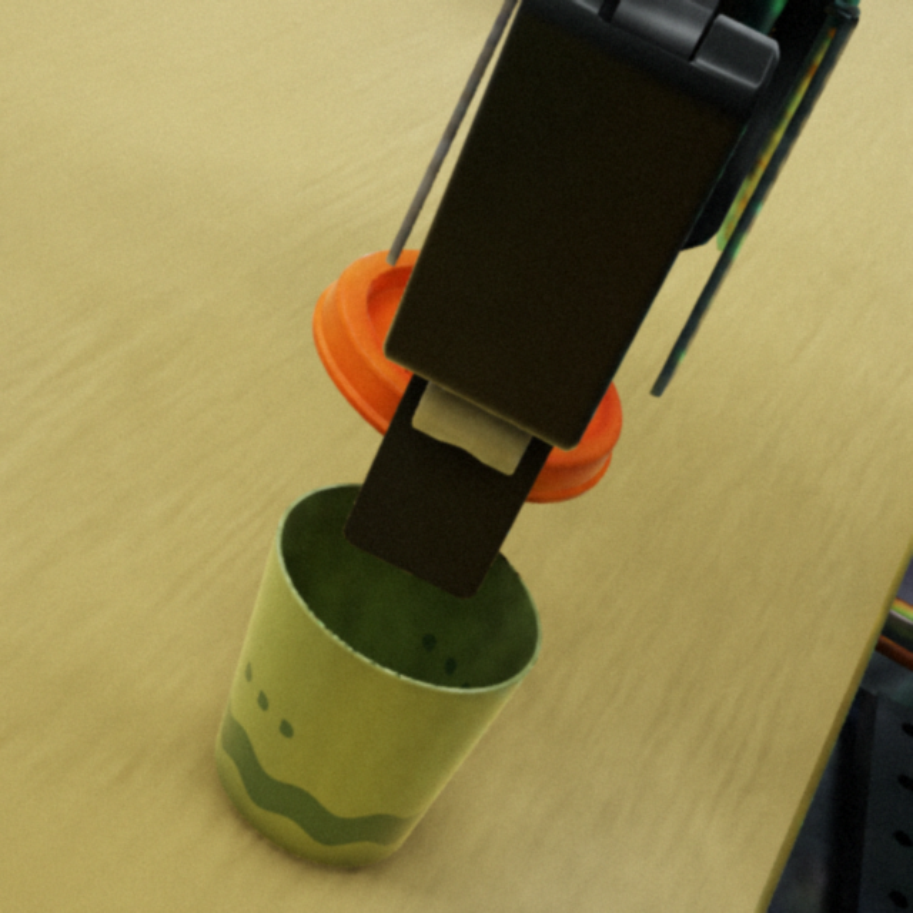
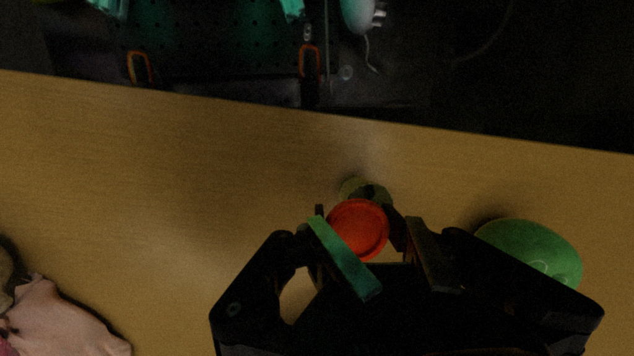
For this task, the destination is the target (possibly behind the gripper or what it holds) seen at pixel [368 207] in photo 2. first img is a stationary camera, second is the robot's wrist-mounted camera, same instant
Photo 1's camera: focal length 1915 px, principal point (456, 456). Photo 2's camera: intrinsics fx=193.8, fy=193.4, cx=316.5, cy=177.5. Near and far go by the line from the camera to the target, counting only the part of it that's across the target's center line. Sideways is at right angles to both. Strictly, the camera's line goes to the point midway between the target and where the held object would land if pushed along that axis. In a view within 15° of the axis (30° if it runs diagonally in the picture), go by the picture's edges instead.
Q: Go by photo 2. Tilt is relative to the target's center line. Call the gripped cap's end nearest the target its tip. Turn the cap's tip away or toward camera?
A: toward
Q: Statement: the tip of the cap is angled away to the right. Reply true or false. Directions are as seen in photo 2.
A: false
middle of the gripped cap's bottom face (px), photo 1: (461, 387)
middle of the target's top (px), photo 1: (412, 582)
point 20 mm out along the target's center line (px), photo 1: (464, 487)
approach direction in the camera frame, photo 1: [-0.40, 0.74, 0.53]
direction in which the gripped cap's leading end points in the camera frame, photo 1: [-0.45, 0.71, 0.54]
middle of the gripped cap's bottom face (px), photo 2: (355, 229)
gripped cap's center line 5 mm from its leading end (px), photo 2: (357, 232)
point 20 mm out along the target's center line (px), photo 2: (376, 217)
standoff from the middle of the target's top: 25 mm
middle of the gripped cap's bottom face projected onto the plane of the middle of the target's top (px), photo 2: (349, 216)
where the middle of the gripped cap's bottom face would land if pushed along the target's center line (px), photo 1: (400, 502)
